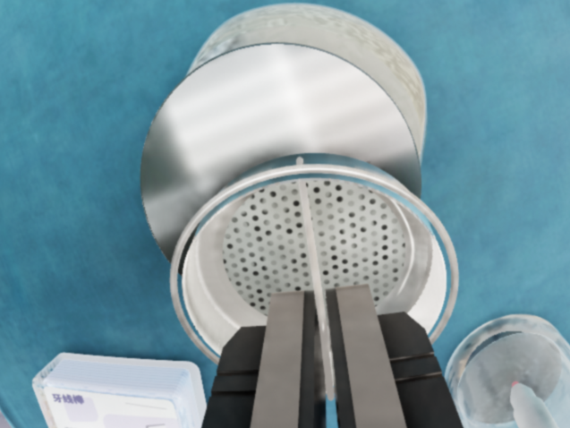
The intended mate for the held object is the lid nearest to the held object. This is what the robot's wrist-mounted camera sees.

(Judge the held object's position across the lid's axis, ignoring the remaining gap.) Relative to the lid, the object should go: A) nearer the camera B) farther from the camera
A
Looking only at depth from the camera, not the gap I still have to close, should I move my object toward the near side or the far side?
Toward the near side.
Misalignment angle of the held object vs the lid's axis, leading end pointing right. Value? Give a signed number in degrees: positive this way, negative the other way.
-5
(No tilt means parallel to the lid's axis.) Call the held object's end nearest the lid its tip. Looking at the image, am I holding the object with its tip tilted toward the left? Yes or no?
Yes
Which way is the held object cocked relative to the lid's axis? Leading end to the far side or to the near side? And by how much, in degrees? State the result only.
Near side, 12°
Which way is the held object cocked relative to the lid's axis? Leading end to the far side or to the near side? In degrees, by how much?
Near side, 12°
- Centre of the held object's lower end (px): (314, 258)
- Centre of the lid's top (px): (276, 189)
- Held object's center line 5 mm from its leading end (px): (314, 273)
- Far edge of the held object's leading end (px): (288, 336)
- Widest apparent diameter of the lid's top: 284 px
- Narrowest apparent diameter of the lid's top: 274 px
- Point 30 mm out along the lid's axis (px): (255, 233)
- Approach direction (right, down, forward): [0.10, -0.23, 0.97]
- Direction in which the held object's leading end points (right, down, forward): [0.05, -0.44, 0.90]
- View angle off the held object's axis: 34°
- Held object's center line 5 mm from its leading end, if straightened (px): (313, 268)
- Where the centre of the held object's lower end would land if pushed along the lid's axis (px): (315, 237)
